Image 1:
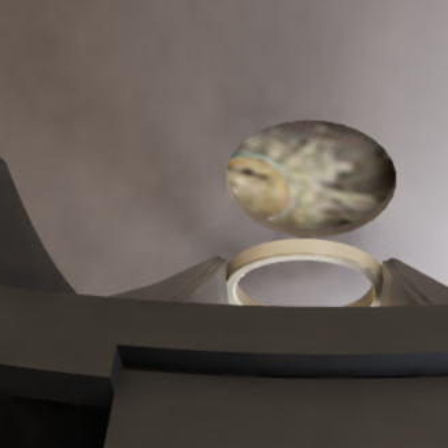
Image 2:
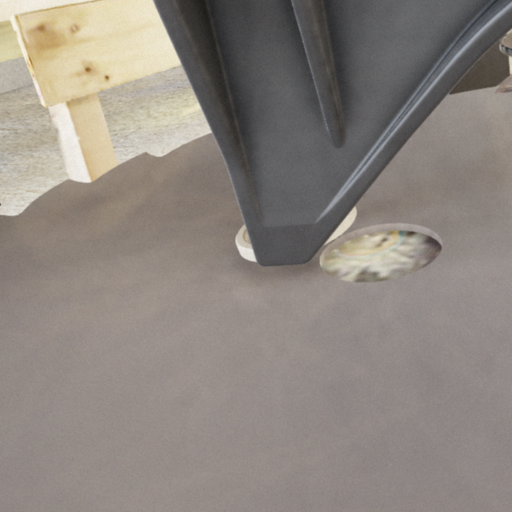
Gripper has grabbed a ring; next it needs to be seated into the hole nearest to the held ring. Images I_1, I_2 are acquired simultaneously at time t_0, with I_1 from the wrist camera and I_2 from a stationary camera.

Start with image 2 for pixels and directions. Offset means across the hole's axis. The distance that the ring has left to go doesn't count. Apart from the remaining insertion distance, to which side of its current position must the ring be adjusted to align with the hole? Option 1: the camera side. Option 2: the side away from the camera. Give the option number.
1
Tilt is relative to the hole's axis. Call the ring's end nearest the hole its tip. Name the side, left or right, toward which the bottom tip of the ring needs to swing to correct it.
left
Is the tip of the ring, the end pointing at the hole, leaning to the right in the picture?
Yes
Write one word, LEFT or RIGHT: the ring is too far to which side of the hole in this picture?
LEFT
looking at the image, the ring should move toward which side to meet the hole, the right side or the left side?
the right side
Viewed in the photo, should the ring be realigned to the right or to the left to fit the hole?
Right
